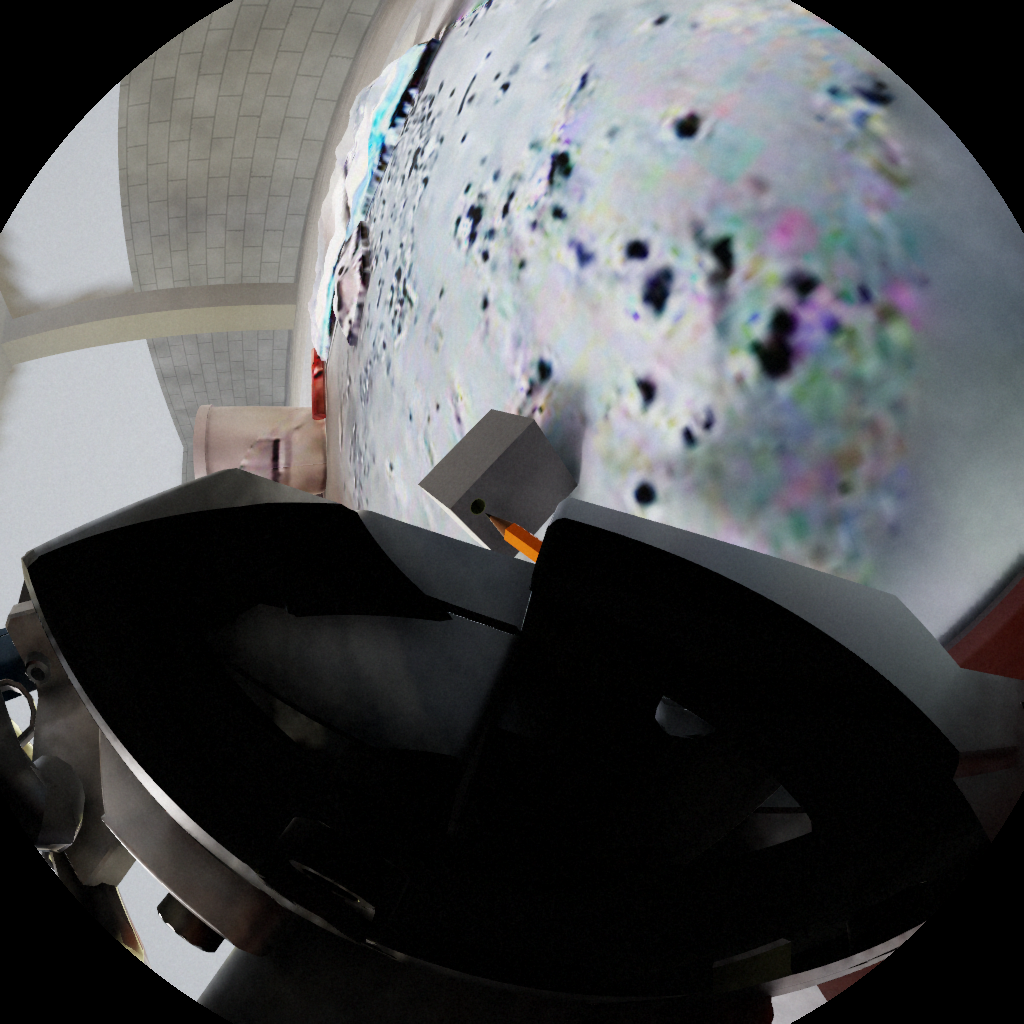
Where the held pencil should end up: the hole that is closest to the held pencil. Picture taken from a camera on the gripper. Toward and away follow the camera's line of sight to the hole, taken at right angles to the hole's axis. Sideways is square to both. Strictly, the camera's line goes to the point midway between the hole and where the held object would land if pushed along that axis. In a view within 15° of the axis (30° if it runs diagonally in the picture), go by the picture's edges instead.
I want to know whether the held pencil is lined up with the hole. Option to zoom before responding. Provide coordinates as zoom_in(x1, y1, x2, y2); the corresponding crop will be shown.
zoom_in(440, 470, 540, 570)
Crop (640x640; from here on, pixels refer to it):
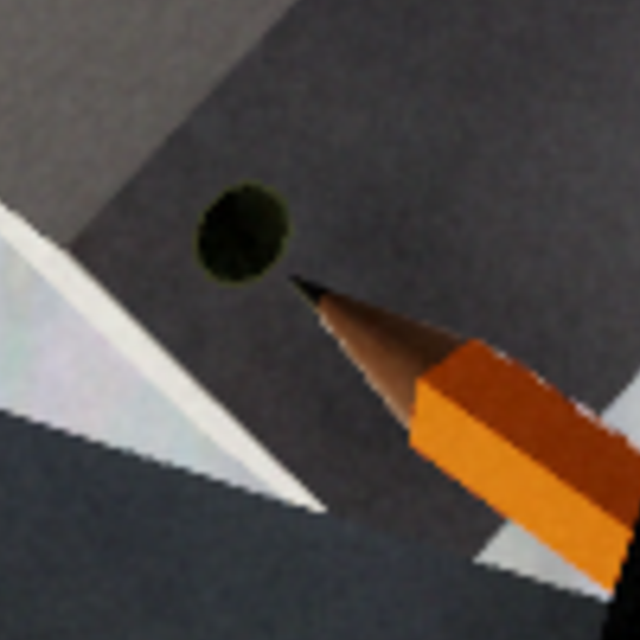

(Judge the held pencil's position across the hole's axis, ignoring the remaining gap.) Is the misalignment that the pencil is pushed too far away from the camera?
Yes

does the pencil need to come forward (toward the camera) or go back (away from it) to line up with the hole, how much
forward, 4.6 mm

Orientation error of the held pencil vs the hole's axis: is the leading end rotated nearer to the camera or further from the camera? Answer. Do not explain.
Nearer

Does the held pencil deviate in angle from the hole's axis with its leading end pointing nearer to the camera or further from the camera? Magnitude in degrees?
Nearer, 7 degrees
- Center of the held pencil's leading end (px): [291, 277]
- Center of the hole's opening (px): [242, 234]
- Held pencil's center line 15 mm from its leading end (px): [441, 385]
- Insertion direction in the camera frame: [-0.54, -0.32, 0.78]
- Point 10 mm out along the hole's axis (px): [327, 290]
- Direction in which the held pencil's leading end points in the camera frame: [-0.60, -0.40, 0.69]

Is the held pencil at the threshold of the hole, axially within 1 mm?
Yes
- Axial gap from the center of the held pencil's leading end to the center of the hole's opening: 0.0001 m
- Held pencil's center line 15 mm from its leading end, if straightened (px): [423, 367]
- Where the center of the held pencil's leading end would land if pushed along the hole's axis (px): [290, 277]
